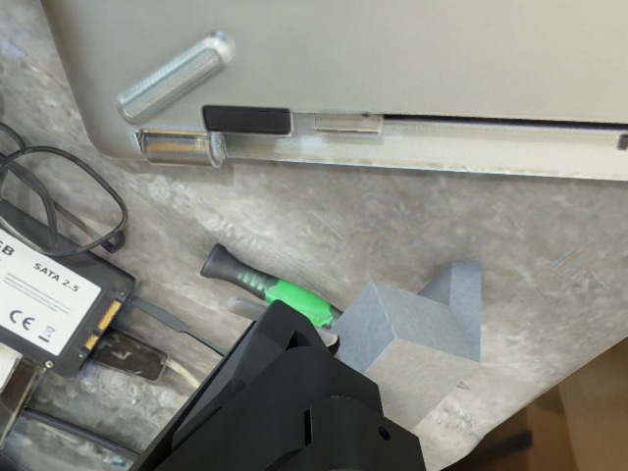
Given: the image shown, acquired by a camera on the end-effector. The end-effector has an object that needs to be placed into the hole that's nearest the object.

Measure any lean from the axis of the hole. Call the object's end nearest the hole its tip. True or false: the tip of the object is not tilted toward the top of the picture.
True

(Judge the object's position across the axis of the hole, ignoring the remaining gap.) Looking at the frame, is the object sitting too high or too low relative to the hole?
Too high

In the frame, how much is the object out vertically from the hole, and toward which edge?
3.2 mm, toward the top edge

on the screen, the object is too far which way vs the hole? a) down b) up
b

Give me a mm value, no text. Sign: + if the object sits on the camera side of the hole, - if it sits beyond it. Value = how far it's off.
4.7

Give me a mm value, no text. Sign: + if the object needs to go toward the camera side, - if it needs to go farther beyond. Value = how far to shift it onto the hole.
-4.7

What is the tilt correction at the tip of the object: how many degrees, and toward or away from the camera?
10° toward the camera

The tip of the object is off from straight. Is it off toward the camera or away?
away
